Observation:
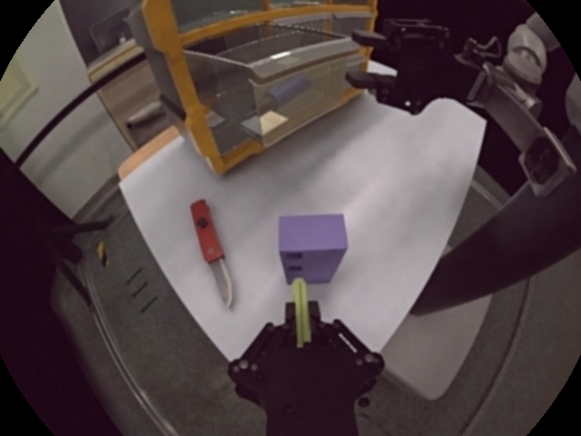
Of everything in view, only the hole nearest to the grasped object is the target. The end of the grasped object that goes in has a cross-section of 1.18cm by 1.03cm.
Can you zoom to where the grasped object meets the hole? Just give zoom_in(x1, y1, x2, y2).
zoom_in(250, 260, 350, 360)
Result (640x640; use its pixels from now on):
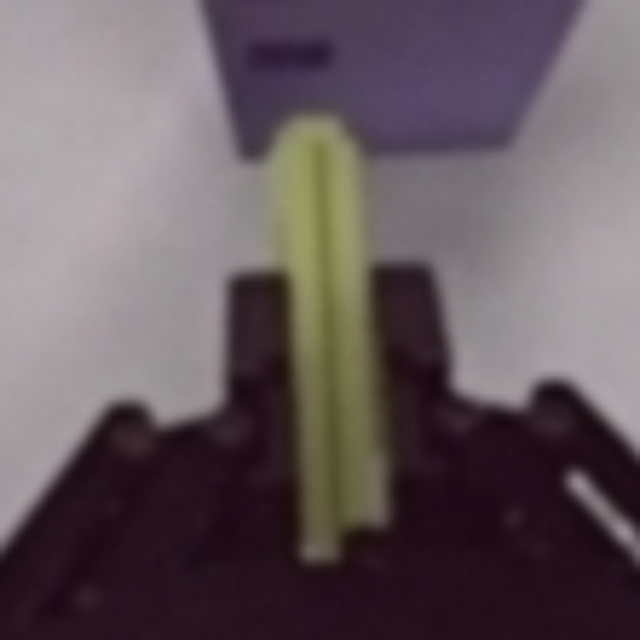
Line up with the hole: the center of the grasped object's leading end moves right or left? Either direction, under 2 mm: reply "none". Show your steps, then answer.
Leading end at (308, 125), hole at (287, 56)
Gap along the axis ≈ 10.0 mm
Pushed straight in, it lands at (306, 53)
Its miss has a component of 19.4 px right
Scale that way ≈ 7.38 px/mm
Offset = 19.4 / 7.38 = 2.6 mm
Final answer: Left
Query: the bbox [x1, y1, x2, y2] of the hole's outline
[239, 39, 332, 71]
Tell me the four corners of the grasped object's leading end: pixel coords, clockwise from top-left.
(288, 117), (342, 116), (328, 133), (276, 133)
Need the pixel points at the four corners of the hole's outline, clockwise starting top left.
(239, 42), (332, 39), (331, 68), (245, 71)
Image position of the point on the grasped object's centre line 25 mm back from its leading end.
(317, 312)
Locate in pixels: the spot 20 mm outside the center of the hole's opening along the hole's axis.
(291, 200)
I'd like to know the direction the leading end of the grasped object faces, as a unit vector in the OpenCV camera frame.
[-0.04, -0.88, 0.48]
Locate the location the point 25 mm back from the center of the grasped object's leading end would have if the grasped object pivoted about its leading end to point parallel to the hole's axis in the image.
(314, 312)
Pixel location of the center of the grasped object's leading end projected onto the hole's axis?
(289, 127)
